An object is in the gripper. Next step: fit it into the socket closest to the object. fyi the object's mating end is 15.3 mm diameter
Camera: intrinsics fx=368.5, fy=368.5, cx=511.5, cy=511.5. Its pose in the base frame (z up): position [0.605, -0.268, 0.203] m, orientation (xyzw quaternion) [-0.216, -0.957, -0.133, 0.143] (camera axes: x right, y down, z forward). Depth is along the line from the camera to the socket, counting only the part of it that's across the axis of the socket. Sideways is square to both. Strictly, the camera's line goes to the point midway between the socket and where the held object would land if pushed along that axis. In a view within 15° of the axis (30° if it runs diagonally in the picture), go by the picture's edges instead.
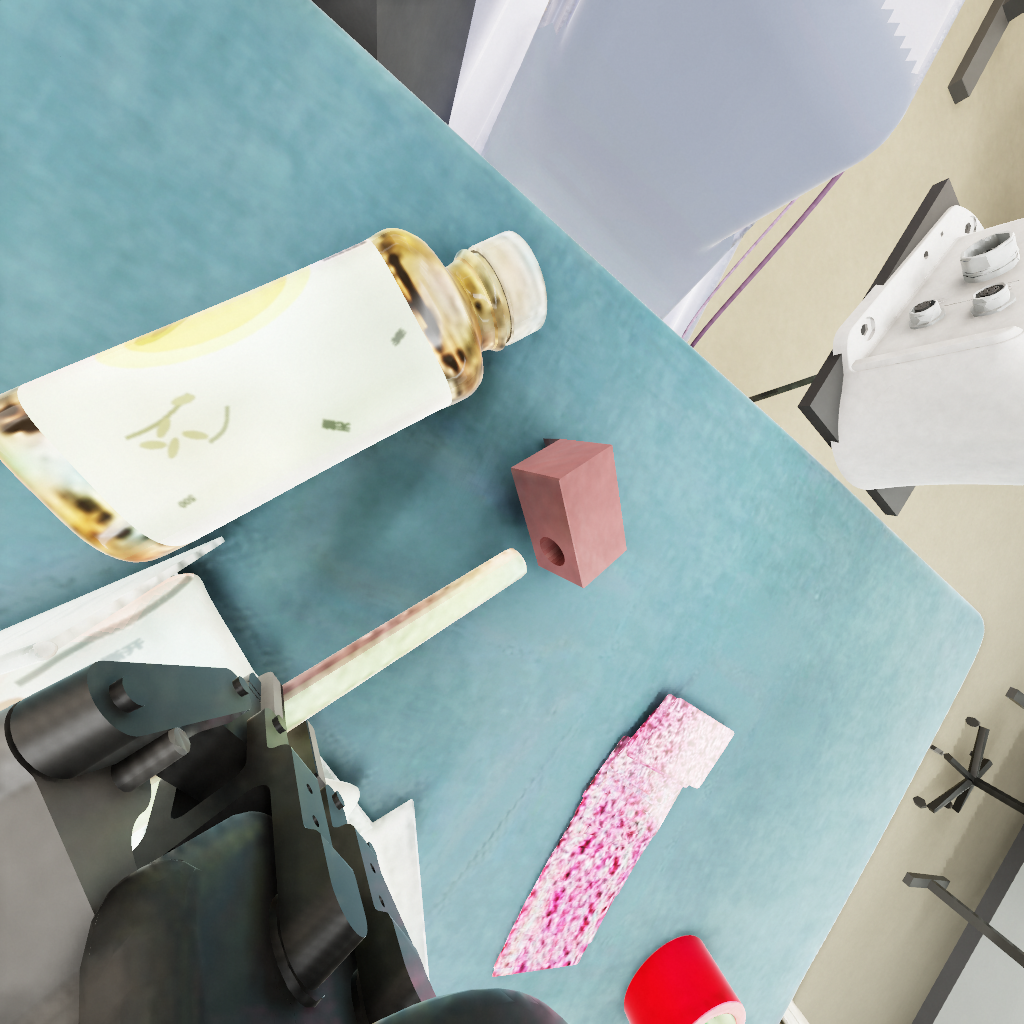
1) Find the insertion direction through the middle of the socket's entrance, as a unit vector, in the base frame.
[-0.96, 0.00, -0.28]
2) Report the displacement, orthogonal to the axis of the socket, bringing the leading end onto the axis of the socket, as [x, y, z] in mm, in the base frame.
[-0.8, 5.8, 2.9]
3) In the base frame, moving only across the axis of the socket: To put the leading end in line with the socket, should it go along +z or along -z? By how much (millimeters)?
2.9 mm +z
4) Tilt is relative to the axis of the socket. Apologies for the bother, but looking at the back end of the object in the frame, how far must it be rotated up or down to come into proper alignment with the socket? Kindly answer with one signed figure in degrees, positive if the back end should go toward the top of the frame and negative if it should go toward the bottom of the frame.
-4°
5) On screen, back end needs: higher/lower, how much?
Lower, 4°
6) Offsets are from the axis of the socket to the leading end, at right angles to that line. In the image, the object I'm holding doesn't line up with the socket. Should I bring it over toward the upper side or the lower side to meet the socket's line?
lower
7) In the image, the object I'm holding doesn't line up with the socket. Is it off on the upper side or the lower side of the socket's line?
upper
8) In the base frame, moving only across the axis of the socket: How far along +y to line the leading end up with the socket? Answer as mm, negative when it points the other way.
5.8
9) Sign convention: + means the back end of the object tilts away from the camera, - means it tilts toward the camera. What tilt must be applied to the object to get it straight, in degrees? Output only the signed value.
-5
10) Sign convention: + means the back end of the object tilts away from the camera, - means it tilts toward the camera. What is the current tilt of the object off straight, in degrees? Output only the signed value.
+5
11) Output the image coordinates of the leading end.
(519, 559)
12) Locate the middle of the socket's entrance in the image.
(551, 551)
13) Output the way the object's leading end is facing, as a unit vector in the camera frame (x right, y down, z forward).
[0.80, -0.46, 0.38]
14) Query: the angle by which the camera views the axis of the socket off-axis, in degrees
61
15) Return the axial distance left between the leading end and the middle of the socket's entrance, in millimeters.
17.4
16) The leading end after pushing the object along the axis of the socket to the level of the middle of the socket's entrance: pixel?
(544, 541)
